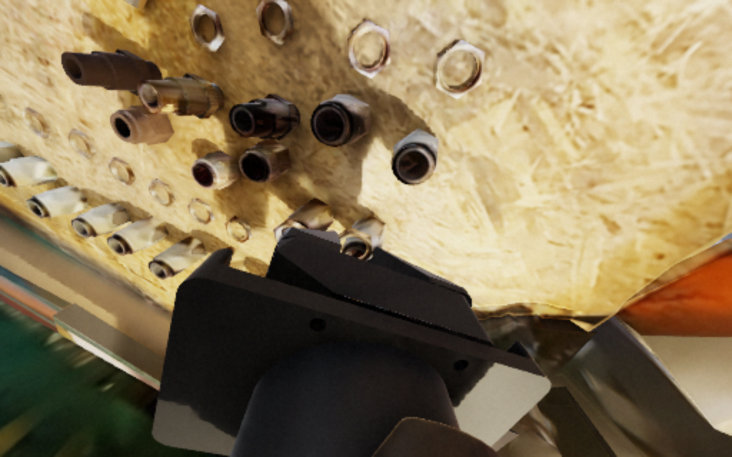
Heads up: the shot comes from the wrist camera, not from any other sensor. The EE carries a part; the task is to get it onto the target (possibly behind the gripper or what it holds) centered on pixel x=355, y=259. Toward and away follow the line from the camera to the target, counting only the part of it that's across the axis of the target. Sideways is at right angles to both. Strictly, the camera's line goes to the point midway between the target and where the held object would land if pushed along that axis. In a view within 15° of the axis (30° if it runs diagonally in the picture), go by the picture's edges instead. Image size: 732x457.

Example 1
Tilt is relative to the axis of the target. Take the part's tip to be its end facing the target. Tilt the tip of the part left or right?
Right
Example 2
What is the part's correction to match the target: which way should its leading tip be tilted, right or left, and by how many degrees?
Right, 15 degrees
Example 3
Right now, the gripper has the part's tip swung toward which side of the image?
Left
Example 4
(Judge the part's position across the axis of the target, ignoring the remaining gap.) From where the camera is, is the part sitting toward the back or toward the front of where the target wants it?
front
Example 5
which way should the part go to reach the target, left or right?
right
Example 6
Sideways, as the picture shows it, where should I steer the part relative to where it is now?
Further right
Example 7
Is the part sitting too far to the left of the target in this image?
Yes
